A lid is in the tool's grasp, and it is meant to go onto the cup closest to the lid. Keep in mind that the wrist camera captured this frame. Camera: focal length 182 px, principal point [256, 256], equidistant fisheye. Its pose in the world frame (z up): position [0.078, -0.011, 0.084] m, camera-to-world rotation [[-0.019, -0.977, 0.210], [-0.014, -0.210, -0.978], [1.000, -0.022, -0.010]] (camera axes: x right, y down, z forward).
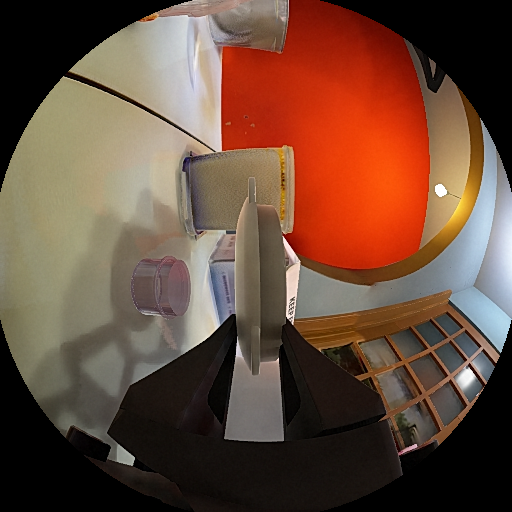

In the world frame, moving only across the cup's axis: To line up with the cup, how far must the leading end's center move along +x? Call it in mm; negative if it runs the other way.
-4.9

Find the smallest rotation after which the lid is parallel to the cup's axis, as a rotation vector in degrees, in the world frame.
[-3, 0, 0]

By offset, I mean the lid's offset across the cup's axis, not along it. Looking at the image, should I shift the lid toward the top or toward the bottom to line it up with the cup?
Shift it toward the bottom of the image.

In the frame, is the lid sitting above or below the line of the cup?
Above

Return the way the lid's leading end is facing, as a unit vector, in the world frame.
[0.00, 0.06, -1.00]

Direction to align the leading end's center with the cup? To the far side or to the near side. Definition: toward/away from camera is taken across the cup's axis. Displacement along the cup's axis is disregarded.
Near side

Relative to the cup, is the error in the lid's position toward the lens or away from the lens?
Away from the lens

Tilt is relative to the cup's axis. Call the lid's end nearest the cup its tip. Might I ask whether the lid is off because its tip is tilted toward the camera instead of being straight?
Yes

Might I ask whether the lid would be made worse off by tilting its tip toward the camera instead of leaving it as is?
Yes

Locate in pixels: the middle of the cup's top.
[180, 288]

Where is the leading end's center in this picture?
[239, 283]

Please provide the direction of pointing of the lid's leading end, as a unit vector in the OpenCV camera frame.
[-1.00, 0.01, -0.05]

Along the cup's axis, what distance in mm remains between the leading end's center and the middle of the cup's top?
38.9 mm

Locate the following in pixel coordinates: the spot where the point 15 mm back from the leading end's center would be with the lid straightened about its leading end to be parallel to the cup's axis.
[257, 283]

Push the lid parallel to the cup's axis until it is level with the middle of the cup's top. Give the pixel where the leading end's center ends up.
[193, 283]

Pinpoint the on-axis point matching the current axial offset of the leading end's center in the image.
[234, 288]

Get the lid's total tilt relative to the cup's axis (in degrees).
3°

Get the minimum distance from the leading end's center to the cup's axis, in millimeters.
27.3 mm
